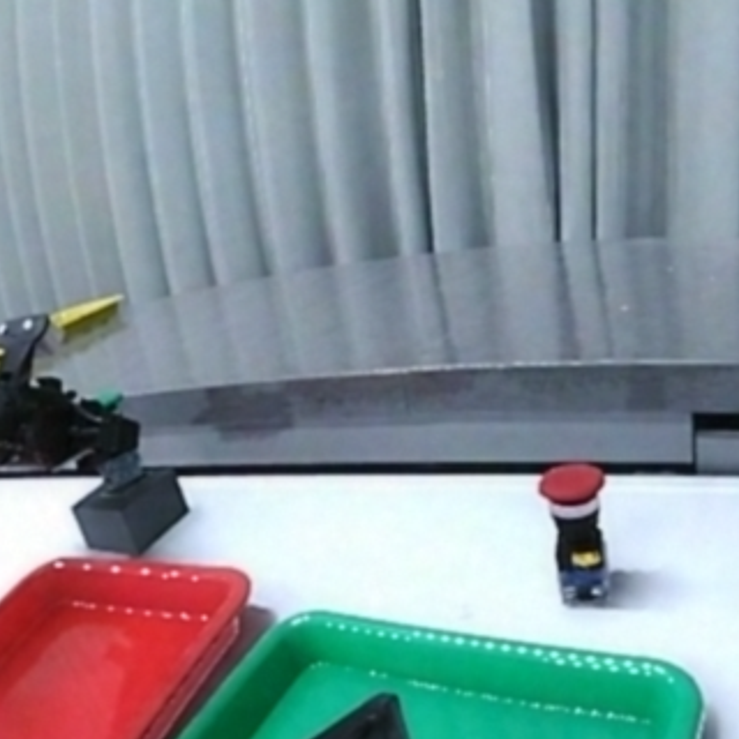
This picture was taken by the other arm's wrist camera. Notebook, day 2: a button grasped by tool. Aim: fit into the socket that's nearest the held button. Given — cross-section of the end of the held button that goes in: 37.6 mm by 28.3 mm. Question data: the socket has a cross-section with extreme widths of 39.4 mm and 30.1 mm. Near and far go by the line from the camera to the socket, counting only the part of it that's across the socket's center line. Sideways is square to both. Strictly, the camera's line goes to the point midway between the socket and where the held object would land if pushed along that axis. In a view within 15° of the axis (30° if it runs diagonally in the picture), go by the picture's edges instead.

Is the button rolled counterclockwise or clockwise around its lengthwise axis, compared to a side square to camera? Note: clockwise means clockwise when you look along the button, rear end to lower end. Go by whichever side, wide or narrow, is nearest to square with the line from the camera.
counterclockwise
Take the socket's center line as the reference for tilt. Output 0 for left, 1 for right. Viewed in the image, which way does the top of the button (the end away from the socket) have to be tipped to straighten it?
0
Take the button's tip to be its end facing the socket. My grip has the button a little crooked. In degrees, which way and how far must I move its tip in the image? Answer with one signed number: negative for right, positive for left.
-6°
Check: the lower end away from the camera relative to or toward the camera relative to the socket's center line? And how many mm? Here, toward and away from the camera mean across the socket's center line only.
Hard to tell from this view: somewhere between 3.0 mm toward and 24.0 mm away. I'd look again from closer, or from another side.
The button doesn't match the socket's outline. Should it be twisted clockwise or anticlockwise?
anticlockwise
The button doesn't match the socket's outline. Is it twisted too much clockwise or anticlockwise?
clockwise
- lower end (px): (122, 478)
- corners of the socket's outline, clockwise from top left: (103, 494), (131, 472), (150, 473), (121, 495)
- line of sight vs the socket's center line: 72°
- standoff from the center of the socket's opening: 3.9 mm
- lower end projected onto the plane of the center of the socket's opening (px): (123, 482)
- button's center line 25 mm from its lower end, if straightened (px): (112, 452)
